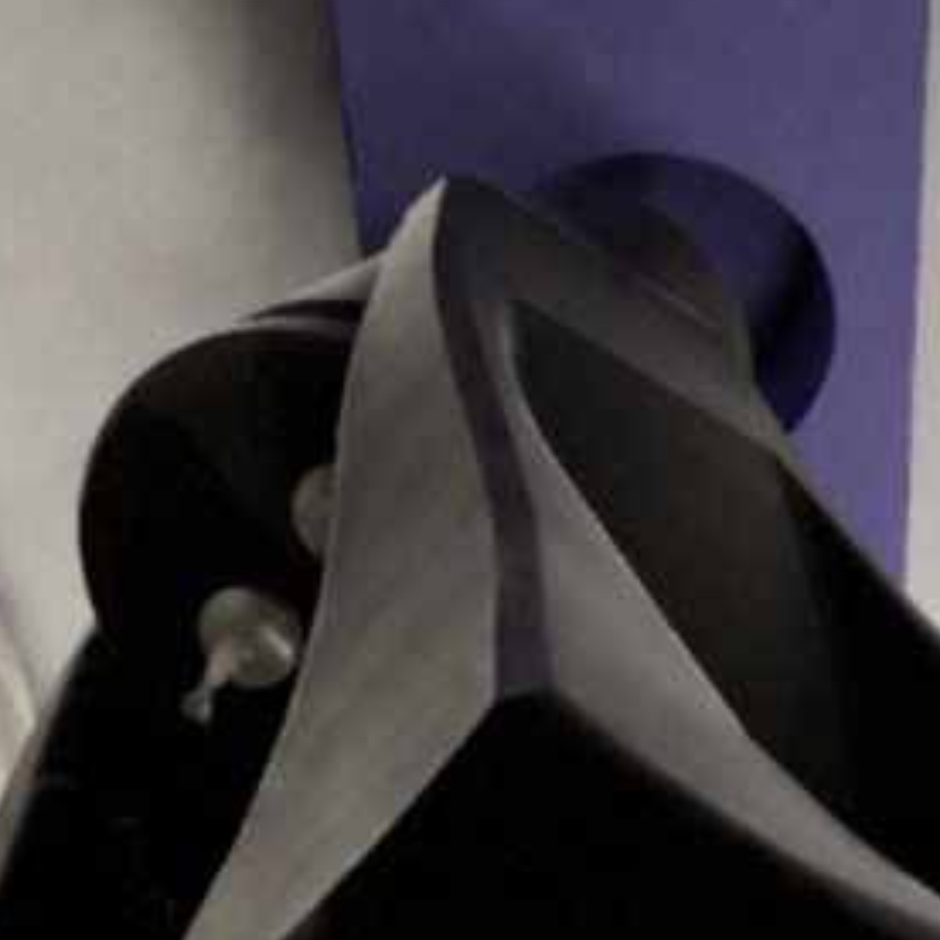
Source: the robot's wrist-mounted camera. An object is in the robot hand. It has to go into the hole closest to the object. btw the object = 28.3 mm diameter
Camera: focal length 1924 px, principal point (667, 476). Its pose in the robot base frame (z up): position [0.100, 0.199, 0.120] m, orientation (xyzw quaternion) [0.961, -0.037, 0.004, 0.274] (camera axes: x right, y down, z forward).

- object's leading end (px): (582, 359)
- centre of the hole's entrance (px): (644, 332)
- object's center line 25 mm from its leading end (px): (460, 452)
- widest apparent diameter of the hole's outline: 384 px
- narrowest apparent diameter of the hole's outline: 341 px
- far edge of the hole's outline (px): (644, 495)
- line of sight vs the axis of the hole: 27.5°
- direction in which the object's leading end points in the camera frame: [0.29, -0.30, 0.91]
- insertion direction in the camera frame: [-0.03, -0.53, 0.85]
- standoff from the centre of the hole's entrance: 10.1 mm
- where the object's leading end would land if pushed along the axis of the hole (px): (584, 302)
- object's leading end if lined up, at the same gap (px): (646, 391)
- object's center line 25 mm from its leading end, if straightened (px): (579, 534)
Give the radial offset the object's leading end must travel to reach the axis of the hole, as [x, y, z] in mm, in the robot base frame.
[4.8, -3.3, 0.0]
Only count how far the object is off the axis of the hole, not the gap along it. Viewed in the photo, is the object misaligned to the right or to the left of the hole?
Left
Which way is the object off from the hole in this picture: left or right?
left
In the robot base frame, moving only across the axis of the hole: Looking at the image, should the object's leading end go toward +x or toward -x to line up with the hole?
+x
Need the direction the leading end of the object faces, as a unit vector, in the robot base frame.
[0.30, -0.24, -0.92]
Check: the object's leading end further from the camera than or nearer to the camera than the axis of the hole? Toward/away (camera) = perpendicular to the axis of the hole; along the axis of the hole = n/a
nearer
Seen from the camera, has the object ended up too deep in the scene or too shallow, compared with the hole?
Too shallow
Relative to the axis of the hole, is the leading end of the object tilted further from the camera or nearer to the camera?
further
